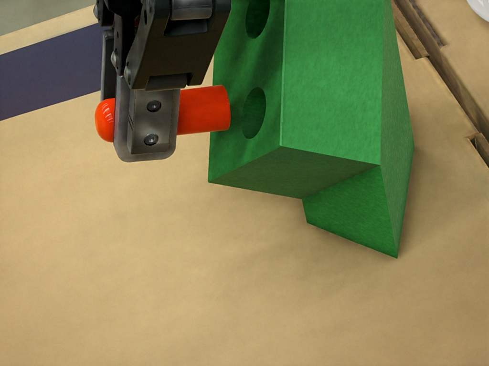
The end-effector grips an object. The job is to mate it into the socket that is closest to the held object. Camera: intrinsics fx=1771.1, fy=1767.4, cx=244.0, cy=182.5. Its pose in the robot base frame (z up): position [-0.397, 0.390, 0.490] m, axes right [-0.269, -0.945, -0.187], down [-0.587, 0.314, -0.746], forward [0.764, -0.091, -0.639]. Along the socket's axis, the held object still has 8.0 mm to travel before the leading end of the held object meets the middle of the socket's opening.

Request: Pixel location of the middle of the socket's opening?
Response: [253, 113]
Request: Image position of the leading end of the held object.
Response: [225, 107]
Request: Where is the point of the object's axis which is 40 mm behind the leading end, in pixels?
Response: [117, 119]
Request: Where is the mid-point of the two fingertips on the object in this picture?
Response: [138, 133]
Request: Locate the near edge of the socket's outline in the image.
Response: [264, 115]
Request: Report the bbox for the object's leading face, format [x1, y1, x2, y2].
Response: [219, 84, 230, 129]
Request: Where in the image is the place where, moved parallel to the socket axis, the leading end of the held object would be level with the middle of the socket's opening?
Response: [244, 111]
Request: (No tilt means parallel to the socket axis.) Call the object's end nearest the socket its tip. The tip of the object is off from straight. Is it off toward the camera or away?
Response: toward
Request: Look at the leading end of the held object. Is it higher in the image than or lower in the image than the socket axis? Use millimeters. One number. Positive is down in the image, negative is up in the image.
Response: 0.0
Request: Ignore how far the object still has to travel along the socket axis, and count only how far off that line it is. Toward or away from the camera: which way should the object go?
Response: Toward the camera
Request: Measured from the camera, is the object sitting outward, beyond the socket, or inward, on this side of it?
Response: Outward
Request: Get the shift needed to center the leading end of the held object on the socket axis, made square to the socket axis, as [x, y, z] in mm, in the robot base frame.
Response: [-6.7, -2.1, 3.1]
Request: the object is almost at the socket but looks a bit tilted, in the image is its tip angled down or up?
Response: its tip is angled up.
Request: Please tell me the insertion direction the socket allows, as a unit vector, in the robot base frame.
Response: [0.00, -0.83, -0.56]
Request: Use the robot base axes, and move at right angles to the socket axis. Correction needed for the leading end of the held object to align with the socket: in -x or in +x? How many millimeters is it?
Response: -x, 6.7 mm
